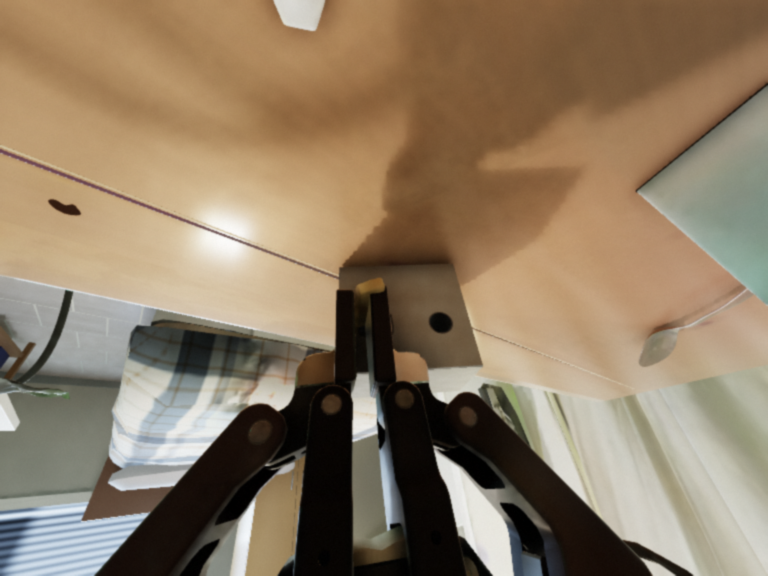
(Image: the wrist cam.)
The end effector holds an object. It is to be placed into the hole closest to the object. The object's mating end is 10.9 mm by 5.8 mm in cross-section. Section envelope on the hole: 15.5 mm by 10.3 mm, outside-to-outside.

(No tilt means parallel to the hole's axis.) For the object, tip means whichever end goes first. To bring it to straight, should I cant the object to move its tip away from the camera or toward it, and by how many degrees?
Tip away from the camera, 4°
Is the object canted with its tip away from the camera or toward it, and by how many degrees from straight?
Tip toward the camera, 4°
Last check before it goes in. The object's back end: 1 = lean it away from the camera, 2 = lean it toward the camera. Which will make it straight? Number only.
2
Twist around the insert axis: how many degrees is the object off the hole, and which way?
18°, counterclockwise
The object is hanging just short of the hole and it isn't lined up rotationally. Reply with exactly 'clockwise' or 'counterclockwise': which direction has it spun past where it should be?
counterclockwise
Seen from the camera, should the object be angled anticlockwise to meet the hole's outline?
No
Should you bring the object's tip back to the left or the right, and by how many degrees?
The right, 7°
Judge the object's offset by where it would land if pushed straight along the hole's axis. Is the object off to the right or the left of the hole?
It's off to the left.
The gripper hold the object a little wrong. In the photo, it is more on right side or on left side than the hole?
Left side
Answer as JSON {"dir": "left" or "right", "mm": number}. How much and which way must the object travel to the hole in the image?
{"dir": "right", "mm": 4.9}
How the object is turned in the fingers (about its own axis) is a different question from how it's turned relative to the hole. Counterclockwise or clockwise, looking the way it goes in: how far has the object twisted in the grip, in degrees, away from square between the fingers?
counterclockwise, 16 degrees
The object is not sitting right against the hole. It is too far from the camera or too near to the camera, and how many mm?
Too far from the camera, by 0.9 mm.
